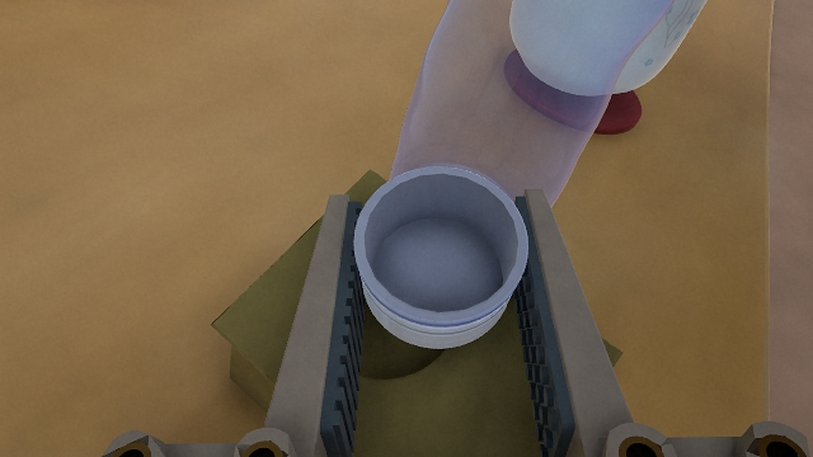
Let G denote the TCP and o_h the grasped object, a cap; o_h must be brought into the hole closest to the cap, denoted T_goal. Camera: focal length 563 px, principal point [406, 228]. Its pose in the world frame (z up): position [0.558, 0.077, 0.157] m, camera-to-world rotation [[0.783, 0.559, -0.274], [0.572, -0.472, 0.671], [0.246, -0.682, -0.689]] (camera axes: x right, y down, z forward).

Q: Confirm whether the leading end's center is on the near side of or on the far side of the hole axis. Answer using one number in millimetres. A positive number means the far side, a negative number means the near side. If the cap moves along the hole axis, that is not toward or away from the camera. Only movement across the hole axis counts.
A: 2

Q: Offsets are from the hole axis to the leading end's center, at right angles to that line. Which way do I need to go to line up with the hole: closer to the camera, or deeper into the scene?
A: Closer to the camera.

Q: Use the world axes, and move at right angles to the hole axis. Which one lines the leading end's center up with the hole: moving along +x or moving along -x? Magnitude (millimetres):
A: 9 mm -x

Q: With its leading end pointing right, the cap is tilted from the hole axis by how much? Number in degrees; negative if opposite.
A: 1

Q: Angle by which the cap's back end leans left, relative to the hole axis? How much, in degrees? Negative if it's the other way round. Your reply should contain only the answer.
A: 1

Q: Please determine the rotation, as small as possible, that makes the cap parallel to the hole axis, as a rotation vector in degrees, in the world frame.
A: [0, 1, 0]

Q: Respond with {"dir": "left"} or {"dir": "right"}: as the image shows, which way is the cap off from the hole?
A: {"dir": "right"}

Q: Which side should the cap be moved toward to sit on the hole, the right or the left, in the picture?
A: left

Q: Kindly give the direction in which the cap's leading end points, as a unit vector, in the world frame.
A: [0.01, 0.38, -0.92]

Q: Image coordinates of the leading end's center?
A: [436, 279]

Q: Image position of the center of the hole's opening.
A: [384, 303]

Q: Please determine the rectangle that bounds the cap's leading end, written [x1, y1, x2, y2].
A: [364, 215, 508, 350]

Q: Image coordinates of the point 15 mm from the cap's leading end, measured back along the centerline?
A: [439, 251]

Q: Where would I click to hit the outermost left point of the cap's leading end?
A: [364, 276]

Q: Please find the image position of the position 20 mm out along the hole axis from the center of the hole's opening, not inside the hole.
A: [382, 272]

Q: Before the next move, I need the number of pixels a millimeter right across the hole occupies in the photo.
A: 4.1

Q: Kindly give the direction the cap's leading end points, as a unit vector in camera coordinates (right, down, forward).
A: [0.00, 0.46, 0.89]

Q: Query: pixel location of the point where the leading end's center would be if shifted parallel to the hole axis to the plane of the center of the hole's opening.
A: [433, 297]

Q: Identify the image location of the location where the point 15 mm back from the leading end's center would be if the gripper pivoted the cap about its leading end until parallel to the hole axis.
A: [440, 251]

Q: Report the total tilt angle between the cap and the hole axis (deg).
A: 1
